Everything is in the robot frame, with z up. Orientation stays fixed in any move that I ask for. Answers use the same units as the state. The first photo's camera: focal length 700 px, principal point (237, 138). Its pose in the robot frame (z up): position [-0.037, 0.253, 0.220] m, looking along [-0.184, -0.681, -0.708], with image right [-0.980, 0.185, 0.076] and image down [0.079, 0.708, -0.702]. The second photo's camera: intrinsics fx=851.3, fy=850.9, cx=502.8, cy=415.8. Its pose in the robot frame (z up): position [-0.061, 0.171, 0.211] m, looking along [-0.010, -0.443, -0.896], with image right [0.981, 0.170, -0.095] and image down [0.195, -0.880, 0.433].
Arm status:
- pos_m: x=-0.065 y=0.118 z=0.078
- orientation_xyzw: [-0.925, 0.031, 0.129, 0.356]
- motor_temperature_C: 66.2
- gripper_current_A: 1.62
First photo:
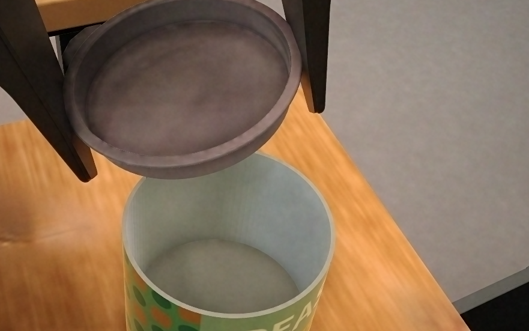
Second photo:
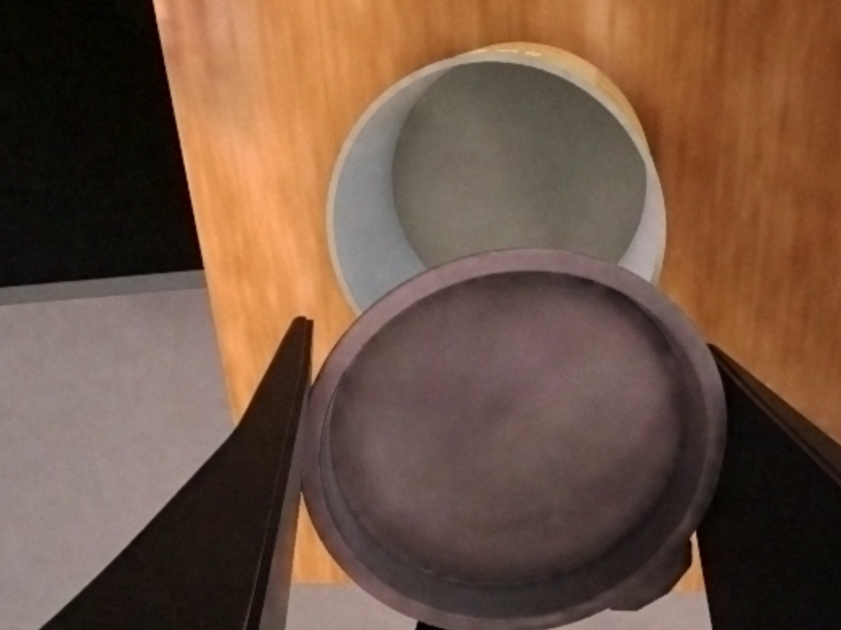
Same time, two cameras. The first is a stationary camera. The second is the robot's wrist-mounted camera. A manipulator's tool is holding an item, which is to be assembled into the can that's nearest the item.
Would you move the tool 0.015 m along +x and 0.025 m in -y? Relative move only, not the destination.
x=0.015 y=-0.025 z=0.000
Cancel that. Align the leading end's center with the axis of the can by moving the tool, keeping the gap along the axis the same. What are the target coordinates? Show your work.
Now at x=-0.065 y=0.118 z=0.078
Move by x=-0.010 y=0.023 z=0.000
x: -0.065 - 0.010 = -0.075
y: 0.118 + 0.023 = 0.141
z: 0.078 + 0.000 = 0.078
So: x=-0.075 y=0.141 z=0.078
